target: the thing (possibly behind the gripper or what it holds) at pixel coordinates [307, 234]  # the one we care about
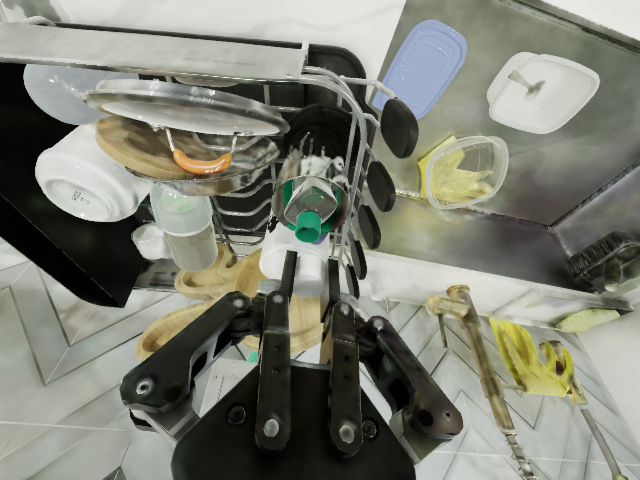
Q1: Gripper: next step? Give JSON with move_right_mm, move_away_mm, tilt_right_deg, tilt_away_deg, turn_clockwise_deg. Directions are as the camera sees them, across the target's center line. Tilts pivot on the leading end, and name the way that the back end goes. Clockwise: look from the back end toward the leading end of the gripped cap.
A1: {"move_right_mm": -2.3, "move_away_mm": 5.9, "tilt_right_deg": -2, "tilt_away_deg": 11, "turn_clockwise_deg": 0}
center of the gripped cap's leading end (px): [307, 266]
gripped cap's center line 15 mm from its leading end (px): [307, 283]
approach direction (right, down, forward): [0.04, -0.76, 0.65]
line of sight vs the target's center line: 48.4°
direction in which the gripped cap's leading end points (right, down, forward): [-0.01, -0.63, 0.78]
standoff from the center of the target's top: 34.7 mm
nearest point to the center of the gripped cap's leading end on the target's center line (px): [304, 271]
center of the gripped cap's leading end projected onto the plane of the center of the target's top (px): [311, 229]
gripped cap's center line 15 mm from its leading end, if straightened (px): [306, 285]
